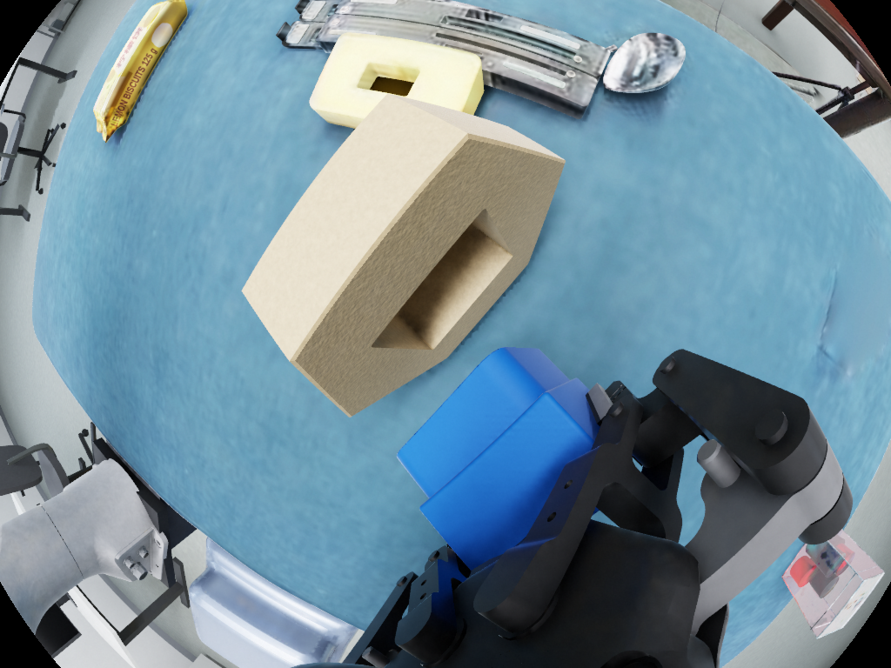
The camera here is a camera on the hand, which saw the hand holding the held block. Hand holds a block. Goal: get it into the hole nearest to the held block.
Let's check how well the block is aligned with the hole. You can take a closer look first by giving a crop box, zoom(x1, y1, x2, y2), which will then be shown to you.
zoom(100, 148, 620, 668)
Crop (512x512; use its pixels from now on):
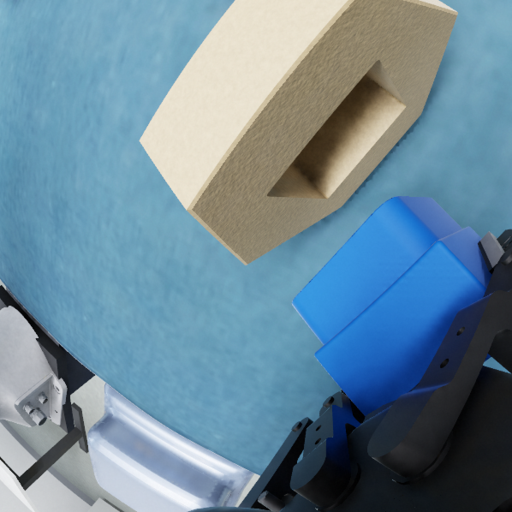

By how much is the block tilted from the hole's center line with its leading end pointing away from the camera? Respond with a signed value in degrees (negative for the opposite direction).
7

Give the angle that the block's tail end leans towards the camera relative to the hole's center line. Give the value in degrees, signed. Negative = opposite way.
7

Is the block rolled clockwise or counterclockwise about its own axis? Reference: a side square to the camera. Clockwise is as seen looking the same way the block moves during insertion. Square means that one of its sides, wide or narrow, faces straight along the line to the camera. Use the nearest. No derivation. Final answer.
counterclockwise

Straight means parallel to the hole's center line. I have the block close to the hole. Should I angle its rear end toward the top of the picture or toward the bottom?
Top

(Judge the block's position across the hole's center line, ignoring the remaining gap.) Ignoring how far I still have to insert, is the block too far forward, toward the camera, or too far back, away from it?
It's too far forward.

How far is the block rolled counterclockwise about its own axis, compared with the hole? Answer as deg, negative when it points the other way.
7

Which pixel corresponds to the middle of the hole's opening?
(347, 143)

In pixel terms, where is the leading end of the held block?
(368, 248)

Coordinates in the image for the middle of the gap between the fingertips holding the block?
(441, 306)

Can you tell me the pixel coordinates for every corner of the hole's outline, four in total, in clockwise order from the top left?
(378, 58), (406, 106), (327, 198), (265, 196)

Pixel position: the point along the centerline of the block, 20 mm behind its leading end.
(400, 284)

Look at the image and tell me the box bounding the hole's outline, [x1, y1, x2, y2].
[265, 58, 406, 198]

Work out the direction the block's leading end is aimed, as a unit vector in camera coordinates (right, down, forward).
[-0.62, -0.68, 0.39]

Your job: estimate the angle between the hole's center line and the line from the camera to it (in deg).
70

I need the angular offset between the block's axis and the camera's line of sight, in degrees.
78

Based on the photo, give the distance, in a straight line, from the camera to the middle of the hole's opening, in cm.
15.4 cm

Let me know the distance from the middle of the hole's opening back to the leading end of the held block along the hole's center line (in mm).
38.8

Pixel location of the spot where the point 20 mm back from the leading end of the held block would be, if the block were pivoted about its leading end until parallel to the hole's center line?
(403, 282)

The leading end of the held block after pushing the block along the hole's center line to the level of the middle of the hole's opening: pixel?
(304, 185)
